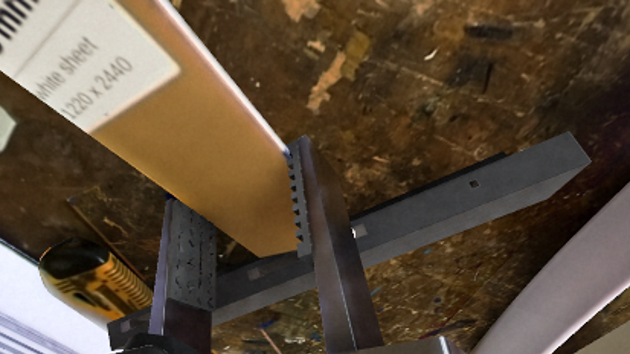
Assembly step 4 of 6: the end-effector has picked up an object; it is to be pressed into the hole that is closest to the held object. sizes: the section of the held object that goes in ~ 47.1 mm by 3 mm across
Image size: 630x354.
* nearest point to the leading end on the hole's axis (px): [297, 249]
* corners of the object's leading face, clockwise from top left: [261, 252], [355, 232], [355, 238], [260, 258]
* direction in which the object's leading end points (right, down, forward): [0.54, 0.48, 0.69]
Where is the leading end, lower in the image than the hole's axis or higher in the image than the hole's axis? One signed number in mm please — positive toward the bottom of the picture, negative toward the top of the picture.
-1.1
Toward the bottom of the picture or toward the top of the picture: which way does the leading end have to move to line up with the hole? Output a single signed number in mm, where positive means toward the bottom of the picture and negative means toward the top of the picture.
1.1
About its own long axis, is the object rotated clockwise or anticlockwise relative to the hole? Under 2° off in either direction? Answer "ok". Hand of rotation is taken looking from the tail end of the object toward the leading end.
clockwise
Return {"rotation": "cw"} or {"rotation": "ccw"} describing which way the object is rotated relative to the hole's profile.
{"rotation": "cw"}
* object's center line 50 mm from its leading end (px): [237, 184]
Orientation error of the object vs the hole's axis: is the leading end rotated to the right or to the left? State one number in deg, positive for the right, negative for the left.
13.6
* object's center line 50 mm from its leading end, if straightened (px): [266, 217]
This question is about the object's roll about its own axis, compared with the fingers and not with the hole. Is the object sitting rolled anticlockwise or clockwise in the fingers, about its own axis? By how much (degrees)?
clockwise, 6.0°
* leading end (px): [304, 246]
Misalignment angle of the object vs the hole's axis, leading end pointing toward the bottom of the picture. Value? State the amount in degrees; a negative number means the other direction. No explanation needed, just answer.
16.2
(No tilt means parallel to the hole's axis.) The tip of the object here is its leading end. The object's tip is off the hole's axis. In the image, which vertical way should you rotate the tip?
Up
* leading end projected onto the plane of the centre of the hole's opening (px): [310, 250]
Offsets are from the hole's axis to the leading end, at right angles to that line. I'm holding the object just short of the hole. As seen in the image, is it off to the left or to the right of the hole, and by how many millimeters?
To the right, 3.2 mm
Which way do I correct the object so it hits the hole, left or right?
left
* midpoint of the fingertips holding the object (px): [248, 188]
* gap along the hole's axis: 11.7 mm
